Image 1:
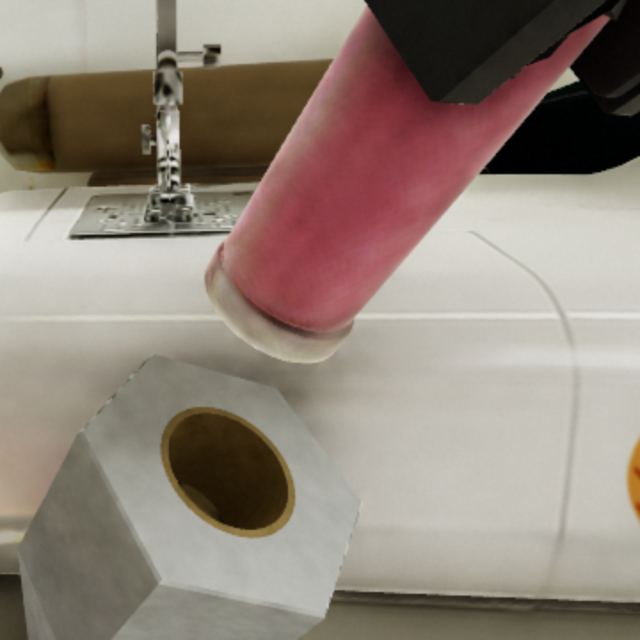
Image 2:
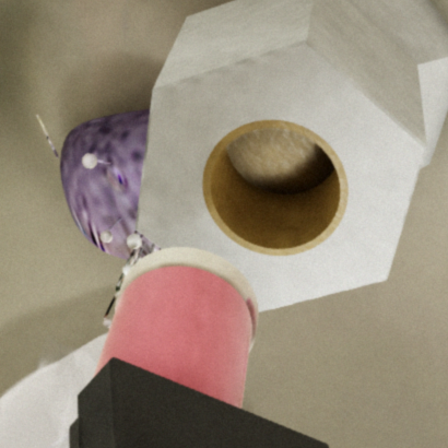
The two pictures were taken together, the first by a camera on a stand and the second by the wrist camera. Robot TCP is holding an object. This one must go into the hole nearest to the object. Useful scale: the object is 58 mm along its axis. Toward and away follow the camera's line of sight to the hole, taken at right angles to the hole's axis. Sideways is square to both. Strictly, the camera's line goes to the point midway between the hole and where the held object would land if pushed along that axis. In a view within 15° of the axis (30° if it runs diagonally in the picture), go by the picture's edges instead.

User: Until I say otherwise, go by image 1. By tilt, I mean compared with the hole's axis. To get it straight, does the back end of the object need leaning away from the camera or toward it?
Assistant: Away from the camera

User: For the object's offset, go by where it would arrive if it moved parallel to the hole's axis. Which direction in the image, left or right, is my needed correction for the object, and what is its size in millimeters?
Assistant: Right, 9.4 mm

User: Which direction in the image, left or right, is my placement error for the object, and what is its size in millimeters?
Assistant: Left, 9.4 mm
